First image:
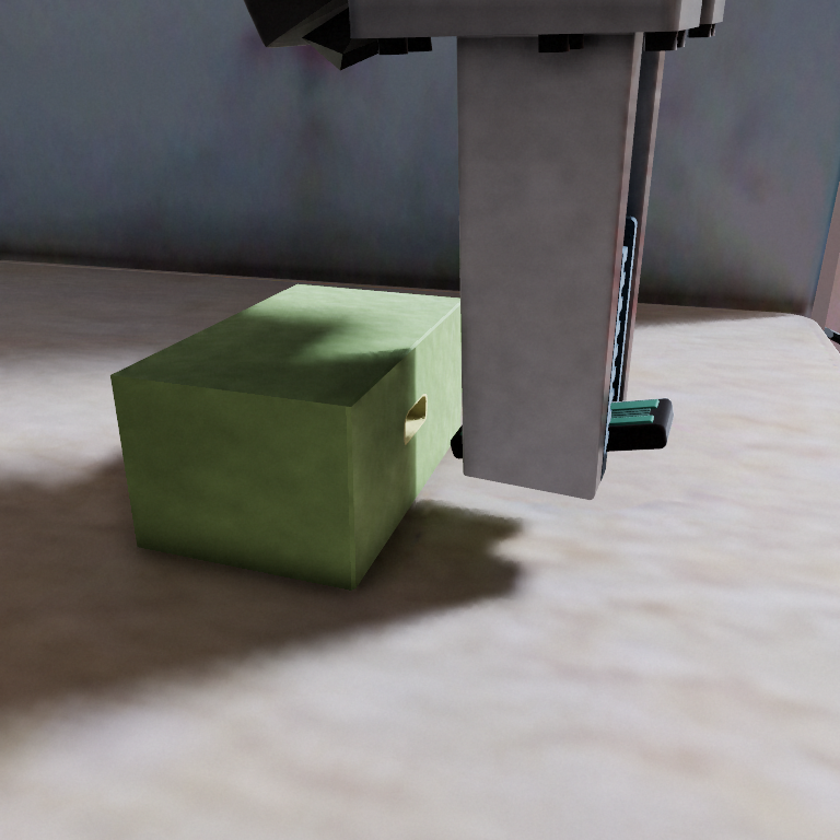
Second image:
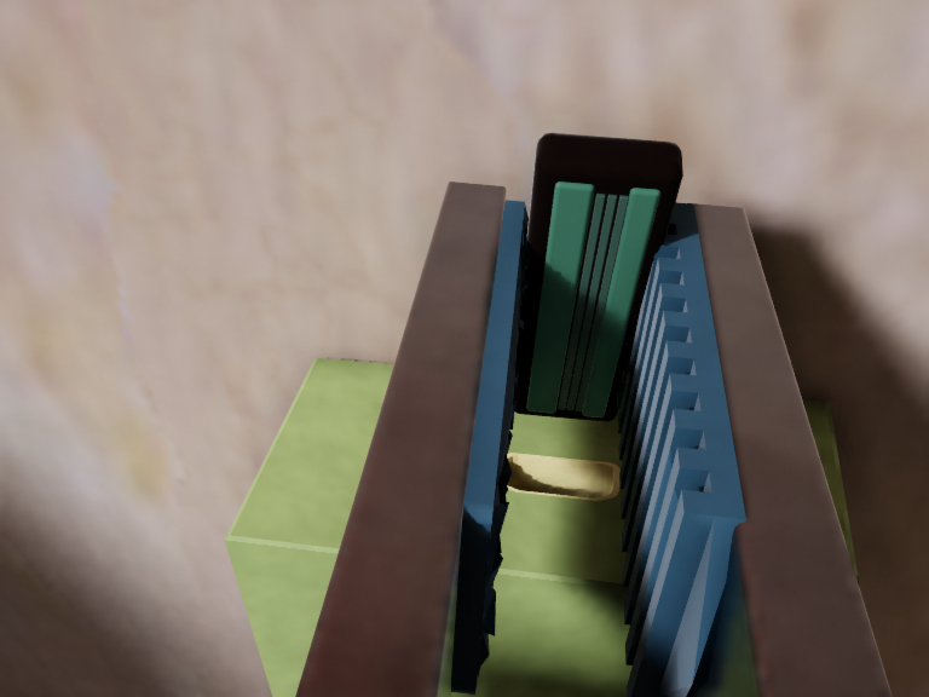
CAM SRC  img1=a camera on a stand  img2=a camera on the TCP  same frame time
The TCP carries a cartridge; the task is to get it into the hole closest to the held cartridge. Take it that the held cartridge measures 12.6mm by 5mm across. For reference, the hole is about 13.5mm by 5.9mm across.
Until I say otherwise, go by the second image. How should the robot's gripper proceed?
Tilt the cartridge's back end 5 deg left and 15 deg to the far side, pivoting on its leading end. Roll it 5 deg clockwise, as seen from its back end. Shift the cartridge 0.003 m to the near side. Then slide it straight in.
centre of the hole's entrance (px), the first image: [416, 417]
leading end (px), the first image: [460, 435]
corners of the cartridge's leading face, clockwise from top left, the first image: [468, 411], [474, 431], [452, 461], [446, 440]
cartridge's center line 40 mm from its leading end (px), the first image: [669, 422]
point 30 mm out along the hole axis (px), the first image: [566, 437]
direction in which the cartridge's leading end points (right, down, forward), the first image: [-0.89, 0.07, 0.46]
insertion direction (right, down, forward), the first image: [-0.95, -0.13, 0.27]
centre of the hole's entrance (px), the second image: [558, 476]
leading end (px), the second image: [563, 405]
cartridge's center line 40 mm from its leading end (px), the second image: [610, 149]
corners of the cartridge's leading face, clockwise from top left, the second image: [511, 384], [616, 394], [616, 426], [509, 416]
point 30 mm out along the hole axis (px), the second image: [562, 272]
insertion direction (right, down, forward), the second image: [0.05, 0.79, 0.62]
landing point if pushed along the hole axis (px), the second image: [561, 461]
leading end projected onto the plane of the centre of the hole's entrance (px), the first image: [415, 429]
